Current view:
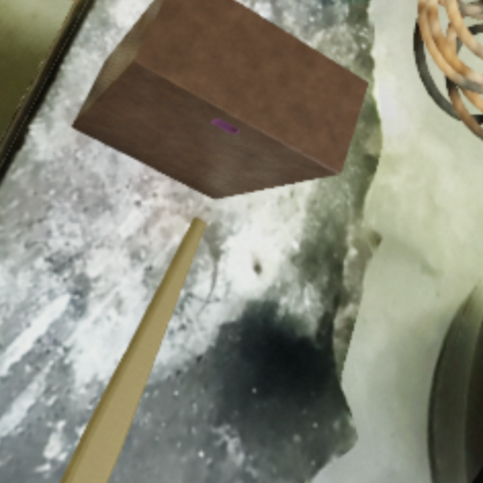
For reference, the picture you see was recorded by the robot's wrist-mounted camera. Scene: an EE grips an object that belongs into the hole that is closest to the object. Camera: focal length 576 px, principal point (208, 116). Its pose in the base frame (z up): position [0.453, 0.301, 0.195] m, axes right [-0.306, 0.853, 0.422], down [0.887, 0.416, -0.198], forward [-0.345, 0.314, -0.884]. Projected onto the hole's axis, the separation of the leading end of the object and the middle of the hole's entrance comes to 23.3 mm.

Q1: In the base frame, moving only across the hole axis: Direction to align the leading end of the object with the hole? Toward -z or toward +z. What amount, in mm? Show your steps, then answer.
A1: Move to the right ≈ -2.3 mm, along [0.06, 0.93, 0.36]
Move away from the viewer ≈ 6.9 mm, along [0.02, 0.36, -0.93]
z: -2.3 × 0.36 + 6.9 × -0.93 = -7.2 mm
Final answer: -z, 7.2 mm
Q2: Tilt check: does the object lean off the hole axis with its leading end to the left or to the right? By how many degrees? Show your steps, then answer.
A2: Leading end at (200, 220)
30 mm back along its center line: (133, 371)
If it were straight, that would be at (140, 374)
The difference has a component of 7.4 px to the left
At about 5.6 px/mm, that's 7.4 / 5.6 = 1.3 mm
Its back end leans asin(1.3 / 30) = 2° that way, so its leading end points to the right
Final answer: Right, 2°
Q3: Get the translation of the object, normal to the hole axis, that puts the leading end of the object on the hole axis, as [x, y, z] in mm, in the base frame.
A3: [0.0, 0.3, -7.3]
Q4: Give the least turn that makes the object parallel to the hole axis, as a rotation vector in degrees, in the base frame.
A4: [0, 3, 4]
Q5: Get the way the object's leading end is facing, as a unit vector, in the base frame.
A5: [-0.99, 0.13, -0.05]
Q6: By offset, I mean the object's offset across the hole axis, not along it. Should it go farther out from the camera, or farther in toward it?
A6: Farther out from the camera, 6.9 mm.
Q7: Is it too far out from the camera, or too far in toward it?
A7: Too far in toward the camera, 6.9 mm.
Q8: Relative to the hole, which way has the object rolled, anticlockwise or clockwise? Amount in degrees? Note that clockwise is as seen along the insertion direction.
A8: Unclear from this view: somewhere between 29° clockwise and 16° anticlockwise. A closer look or another angle would help.
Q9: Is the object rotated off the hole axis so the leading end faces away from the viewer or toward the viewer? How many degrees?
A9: Away, 4°
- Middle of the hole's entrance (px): (225, 126)
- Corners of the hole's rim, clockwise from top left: (211, 122), (218, 118), (239, 130), (231, 133)
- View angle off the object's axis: 75°
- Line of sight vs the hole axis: 69°
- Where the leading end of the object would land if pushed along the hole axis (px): (239, 119)
